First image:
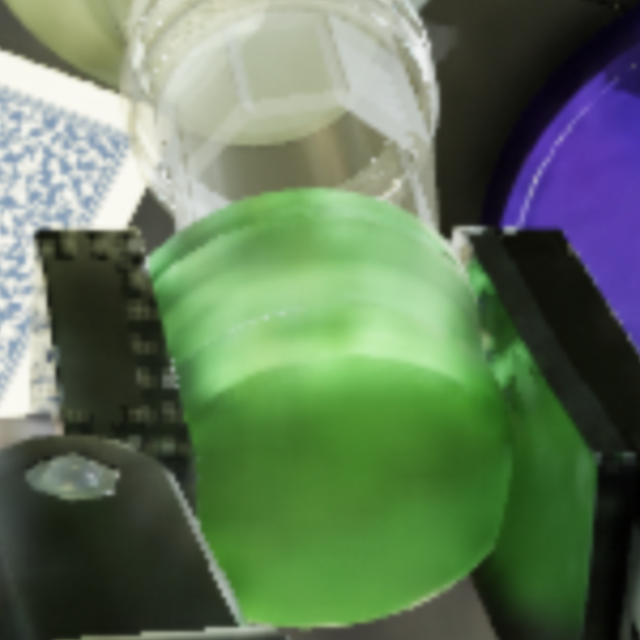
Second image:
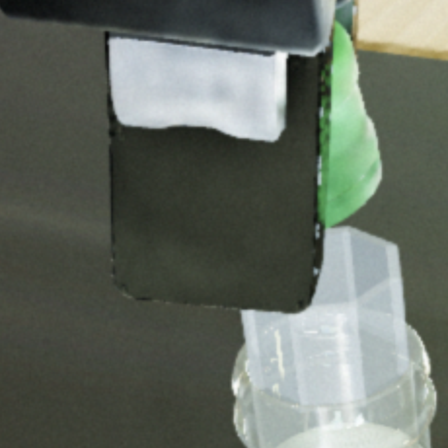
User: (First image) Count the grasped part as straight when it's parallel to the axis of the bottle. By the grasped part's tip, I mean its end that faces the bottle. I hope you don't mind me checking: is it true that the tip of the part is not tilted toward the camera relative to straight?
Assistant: No

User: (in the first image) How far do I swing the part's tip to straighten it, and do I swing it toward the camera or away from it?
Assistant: 7.9°, away from the camera

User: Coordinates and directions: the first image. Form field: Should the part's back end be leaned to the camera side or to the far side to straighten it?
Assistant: The back end should be leaned 7.9° to the camera side.

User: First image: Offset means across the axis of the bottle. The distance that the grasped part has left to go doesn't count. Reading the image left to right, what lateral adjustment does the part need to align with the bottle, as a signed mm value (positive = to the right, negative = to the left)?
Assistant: +2.8 mm

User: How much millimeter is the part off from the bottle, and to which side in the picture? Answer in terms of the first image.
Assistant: 2.8 mm to the left

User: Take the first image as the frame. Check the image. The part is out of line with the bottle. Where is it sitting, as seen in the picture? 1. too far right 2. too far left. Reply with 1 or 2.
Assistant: 2

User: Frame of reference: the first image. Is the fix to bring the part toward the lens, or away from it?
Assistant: Toward the lens, 3.7 mm.

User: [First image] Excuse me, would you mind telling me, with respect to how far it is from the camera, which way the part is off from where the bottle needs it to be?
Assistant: Too far from the camera

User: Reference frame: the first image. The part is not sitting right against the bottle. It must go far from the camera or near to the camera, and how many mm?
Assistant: Near to the camera, by 3.7 mm.
